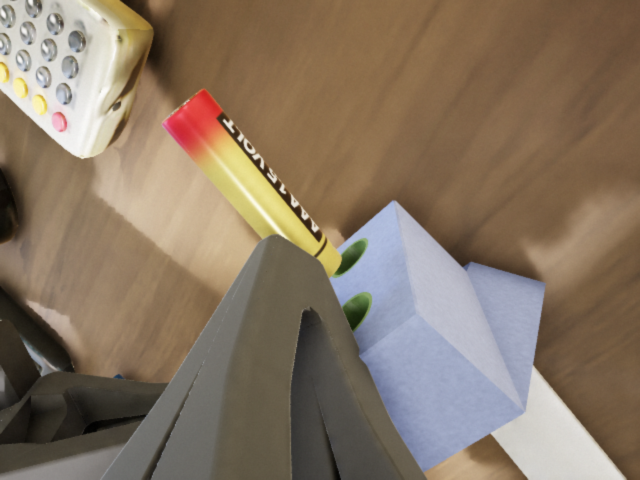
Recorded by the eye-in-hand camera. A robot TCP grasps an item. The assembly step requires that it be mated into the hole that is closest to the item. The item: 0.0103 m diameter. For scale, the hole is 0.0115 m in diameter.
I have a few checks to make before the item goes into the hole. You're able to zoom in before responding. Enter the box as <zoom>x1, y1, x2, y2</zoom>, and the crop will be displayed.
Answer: <zoom>140, 80, 450, 390</zoom>
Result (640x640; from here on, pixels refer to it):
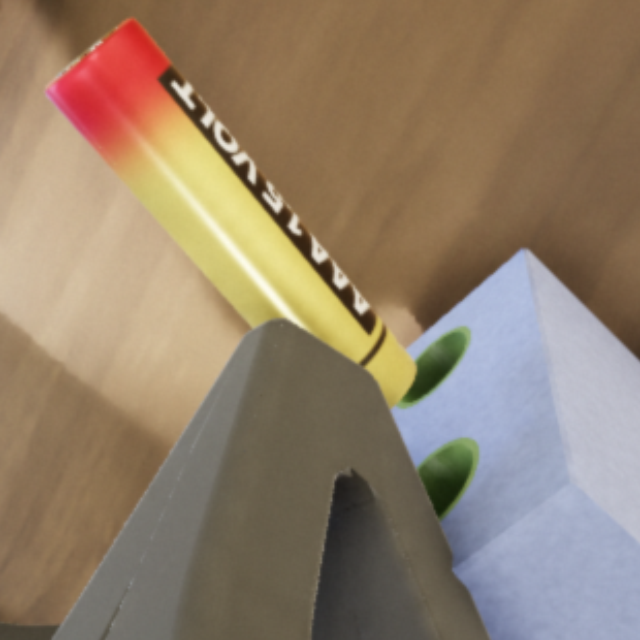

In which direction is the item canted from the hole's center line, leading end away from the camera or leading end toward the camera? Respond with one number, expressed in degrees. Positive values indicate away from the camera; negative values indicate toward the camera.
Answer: 8

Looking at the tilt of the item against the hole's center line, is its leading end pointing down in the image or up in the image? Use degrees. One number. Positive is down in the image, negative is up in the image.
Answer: 7

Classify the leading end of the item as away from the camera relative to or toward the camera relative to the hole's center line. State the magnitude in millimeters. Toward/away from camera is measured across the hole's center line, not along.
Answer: away, 5.4 mm

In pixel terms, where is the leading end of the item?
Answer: x=382, y=399

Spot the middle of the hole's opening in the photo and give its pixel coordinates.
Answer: x=431, y=489

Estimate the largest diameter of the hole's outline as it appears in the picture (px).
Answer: 115 px

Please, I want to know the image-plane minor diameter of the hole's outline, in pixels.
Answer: 48 px

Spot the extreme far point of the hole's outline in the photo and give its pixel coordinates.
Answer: x=414, y=473

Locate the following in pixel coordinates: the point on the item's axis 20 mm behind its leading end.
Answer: x=261, y=257

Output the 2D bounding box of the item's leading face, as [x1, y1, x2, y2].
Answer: [342, 364, 422, 436]

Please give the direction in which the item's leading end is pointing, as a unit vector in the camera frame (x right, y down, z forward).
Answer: [0.59, 0.71, 0.39]

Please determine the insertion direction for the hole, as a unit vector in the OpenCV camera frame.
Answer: [0.71, 0.65, 0.27]

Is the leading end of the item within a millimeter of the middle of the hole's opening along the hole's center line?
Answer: no

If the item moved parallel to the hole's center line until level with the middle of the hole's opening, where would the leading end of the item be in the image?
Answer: x=437, y=449
